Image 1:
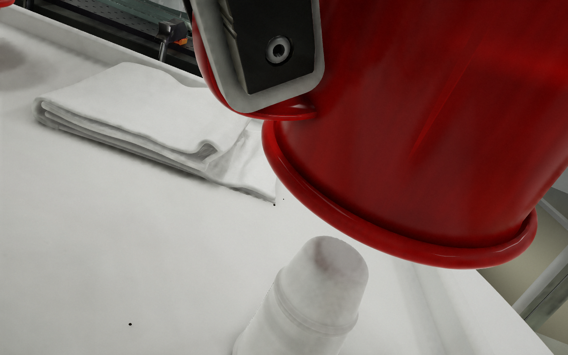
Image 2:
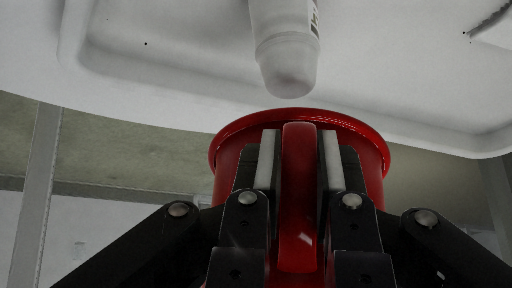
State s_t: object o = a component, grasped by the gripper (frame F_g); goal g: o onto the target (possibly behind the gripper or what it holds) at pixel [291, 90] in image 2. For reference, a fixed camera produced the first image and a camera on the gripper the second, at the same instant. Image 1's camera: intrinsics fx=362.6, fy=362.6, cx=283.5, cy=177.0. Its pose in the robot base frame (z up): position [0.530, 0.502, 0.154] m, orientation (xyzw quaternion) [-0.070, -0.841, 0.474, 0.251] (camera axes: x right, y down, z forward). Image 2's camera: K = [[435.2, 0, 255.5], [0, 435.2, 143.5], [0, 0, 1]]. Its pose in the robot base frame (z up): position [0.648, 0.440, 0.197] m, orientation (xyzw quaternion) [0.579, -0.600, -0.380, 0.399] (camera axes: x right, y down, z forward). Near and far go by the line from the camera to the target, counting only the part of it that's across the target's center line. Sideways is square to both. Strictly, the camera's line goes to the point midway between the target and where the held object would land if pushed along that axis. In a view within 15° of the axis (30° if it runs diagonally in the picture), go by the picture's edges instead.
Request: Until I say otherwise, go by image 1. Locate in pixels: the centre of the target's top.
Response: [340, 253]
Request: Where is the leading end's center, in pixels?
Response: [390, 164]
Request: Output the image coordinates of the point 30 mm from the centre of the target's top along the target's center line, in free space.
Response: [375, 190]
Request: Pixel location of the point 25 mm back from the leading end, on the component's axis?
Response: [422, 98]
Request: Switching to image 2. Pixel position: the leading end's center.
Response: [297, 159]
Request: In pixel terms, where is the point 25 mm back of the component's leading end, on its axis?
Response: [296, 203]
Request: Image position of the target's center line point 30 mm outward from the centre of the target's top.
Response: [295, 140]
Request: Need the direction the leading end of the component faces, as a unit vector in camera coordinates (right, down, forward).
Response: [0.06, -0.83, 0.56]
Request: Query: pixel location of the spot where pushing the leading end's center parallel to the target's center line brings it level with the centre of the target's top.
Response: [291, 90]
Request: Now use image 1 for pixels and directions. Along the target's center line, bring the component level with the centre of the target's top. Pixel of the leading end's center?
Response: [340, 253]
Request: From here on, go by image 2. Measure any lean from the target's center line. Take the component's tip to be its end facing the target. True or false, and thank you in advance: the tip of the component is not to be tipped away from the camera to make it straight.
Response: True
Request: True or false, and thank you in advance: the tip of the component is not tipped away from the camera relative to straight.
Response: False
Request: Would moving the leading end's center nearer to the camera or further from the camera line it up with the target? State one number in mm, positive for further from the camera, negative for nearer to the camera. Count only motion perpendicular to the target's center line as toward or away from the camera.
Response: -0.2
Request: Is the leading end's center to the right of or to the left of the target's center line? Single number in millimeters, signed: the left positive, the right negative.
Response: -0.2
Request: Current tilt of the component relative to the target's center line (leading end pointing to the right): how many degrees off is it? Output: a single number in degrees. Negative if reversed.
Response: +5
